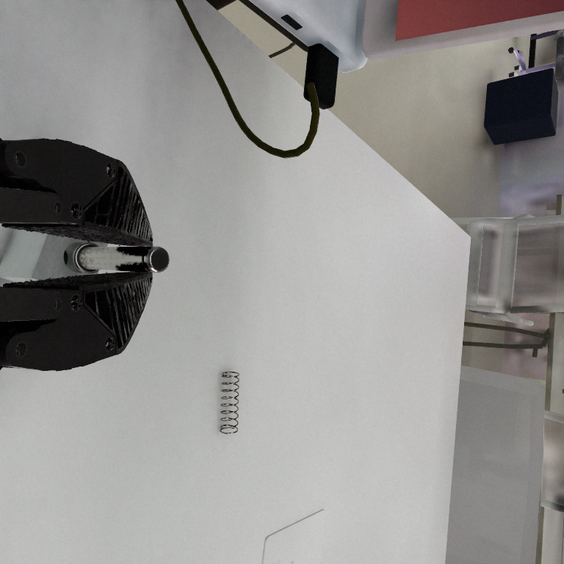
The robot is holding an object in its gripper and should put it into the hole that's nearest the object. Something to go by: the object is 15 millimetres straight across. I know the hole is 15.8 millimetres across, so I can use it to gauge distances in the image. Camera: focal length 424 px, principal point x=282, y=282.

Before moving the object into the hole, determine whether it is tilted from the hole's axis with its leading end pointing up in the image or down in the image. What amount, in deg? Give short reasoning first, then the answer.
Leading end at x=87, y=258
50 mm back along its center line: x=148, y=259
If it were straight, that would be at x=147, y=257
The difference has a component of 1.6 px down in the image
At about 2.43 px/mm, that's 1.6 / 2.43 = 0.7 mm
Its rear end leans asin(0.7 / 50) = 1° that way, so its leading end points up in the image
=> 1 deg up
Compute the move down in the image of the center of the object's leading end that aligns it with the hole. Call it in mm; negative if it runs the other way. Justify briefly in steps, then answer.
Leading end at x=87, y=258, hole at x=79, y=257
Gap along the axis ≈ 16.3 mm
Pushed straight in, it lands at x=72, y=258
Its miss has a component of 0.7 px down in the image
Scale that way ≈ 1.95 px/mm
Offset = 0.7 / 1.95 = 0.4 mm
=> -0.4
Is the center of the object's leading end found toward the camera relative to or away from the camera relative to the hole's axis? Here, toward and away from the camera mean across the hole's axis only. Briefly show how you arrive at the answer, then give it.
Leading end at x=87, y=258, hole at x=79, y=257
Gap along the axis ≈ 16.3 mm
Pushed straight in, it lands at x=72, y=258
Its miss has a component of 7.3 px toward the camera
Scale that way ≈ 1.96 px/mm
Offset = 7.3 / 1.96 = 3.7 mm
=> toward
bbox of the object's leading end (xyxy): [72, 242, 102, 273]
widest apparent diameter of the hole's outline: 31 px
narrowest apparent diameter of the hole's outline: 30 px
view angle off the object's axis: 27 deg
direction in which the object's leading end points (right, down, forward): [-0.79, -0.05, 0.62]
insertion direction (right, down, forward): [-0.78, -0.03, 0.62]
